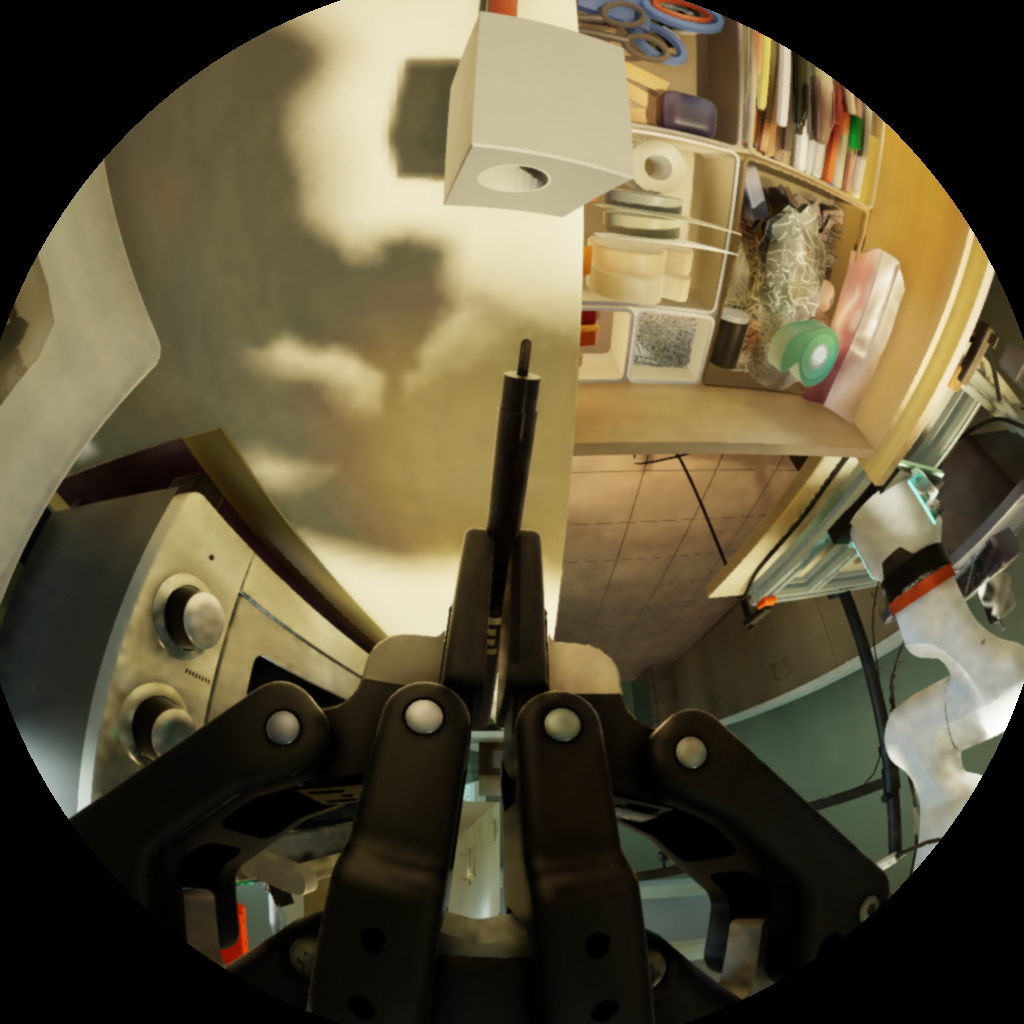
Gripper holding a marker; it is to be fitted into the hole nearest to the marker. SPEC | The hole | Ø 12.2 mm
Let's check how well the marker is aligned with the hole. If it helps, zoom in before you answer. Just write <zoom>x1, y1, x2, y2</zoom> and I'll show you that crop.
<zoom>310, 0, 860, 550</zoom>
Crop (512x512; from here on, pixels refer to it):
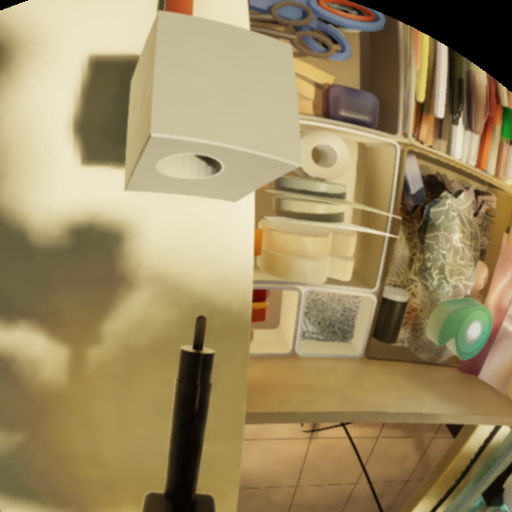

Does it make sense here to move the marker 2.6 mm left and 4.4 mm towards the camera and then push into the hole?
Not yet. That move goes the wrong way. Tilt the marker's rear end 6 degrees right and 6 degrees towards the camera, pivoting on its leading end. Shift the marker 2.6 mm left and 4.4 mm away from the camera. Then slide it straight in.
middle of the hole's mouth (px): [190, 167]
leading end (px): [202, 315]
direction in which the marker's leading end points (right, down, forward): [0.11, -0.84, -0.53]
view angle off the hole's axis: 65 degrees
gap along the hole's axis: 31.3 mm
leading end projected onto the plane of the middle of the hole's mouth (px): [204, 158]
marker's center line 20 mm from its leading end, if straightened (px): [199, 420]
